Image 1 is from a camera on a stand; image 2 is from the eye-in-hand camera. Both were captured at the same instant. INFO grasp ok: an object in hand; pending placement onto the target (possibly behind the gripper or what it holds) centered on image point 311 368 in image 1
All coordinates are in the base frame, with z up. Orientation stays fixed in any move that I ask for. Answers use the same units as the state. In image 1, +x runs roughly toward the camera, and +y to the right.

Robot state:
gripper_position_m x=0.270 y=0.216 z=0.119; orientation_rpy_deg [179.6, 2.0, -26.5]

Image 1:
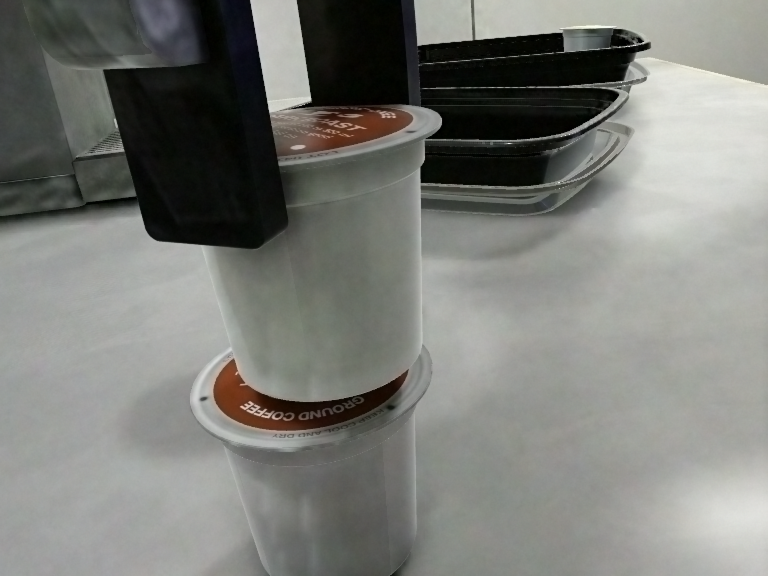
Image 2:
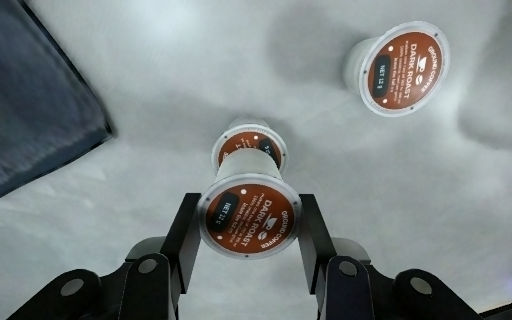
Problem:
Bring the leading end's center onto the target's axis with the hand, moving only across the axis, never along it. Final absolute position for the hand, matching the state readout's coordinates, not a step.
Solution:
x=0.266 y=0.211 z=0.119
